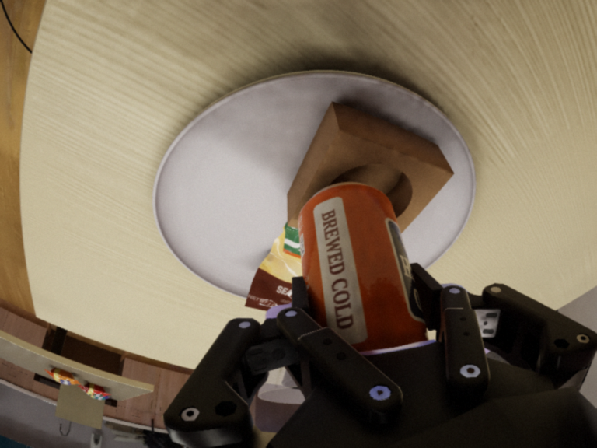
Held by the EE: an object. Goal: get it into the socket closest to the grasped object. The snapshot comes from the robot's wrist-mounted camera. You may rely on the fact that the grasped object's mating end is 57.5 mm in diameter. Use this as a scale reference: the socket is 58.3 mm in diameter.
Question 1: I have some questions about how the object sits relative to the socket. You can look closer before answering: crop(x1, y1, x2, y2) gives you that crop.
crop(260, 130, 530, 400)
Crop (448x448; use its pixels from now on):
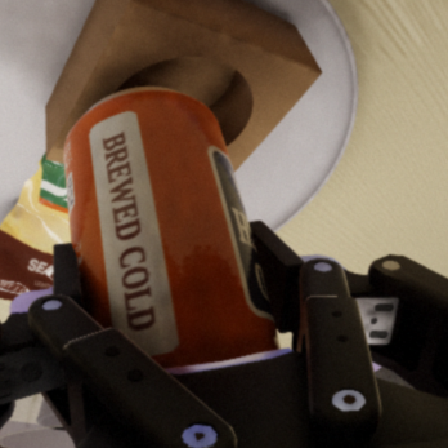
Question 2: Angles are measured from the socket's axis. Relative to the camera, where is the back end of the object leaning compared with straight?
Away from the camera
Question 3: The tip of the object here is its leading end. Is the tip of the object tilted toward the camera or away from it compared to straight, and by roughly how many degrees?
Toward the camera, 4.2°
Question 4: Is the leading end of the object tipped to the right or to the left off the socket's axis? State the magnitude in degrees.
left, 1.2°
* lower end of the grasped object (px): [138, 128]
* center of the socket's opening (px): [180, 116]
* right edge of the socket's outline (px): [253, 101]
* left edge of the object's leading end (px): [77, 143]
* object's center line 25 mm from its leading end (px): [150, 184]
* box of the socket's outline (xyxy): [104, 57, 252, 165]
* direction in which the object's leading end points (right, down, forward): [-0.07, -0.80, 0.60]
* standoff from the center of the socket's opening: 4.8 mm
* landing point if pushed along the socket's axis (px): [137, 119]
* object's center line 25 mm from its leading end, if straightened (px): [147, 182]
